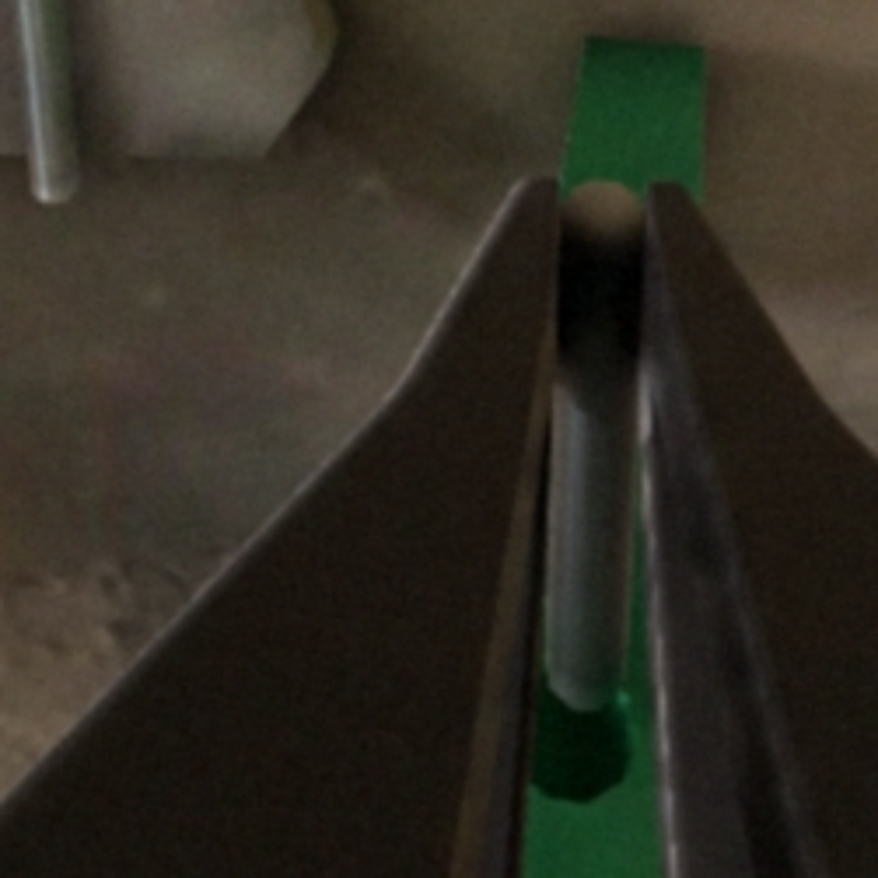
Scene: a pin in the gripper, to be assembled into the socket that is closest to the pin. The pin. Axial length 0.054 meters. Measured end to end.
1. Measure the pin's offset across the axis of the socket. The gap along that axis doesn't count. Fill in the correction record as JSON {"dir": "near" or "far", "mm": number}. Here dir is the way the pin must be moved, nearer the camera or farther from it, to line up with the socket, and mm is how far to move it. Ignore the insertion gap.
{"dir": "near", "mm": 3.1}
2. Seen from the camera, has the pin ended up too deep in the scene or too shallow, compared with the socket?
Too deep
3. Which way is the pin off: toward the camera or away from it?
Away from the camera, 3.1 mm.
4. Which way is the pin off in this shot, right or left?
It's off to the right.
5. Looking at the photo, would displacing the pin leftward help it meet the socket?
Yes
